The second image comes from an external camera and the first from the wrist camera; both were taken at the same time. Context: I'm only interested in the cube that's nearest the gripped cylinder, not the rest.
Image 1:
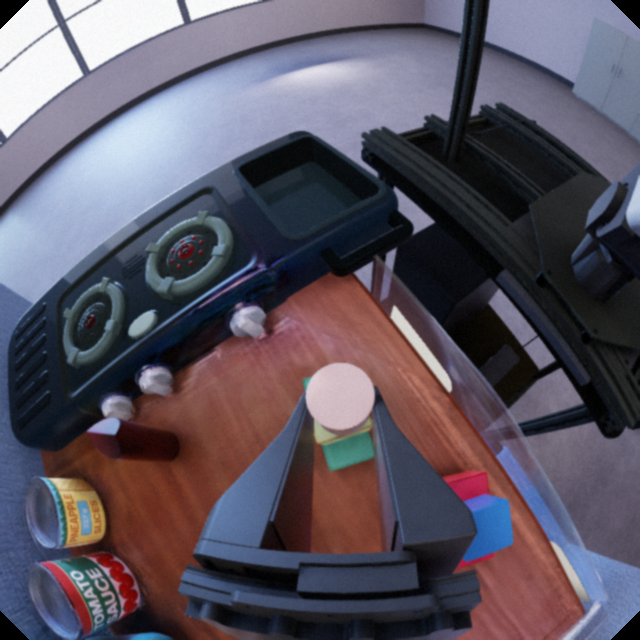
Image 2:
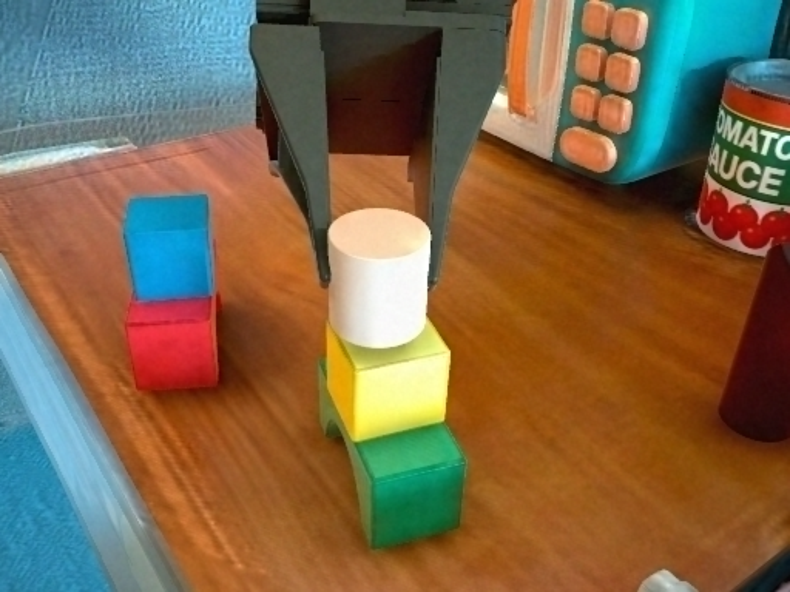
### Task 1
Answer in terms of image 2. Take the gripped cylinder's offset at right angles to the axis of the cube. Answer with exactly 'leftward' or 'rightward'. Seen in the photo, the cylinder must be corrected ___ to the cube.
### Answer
rightward
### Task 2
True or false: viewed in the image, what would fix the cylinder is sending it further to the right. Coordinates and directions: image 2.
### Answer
True
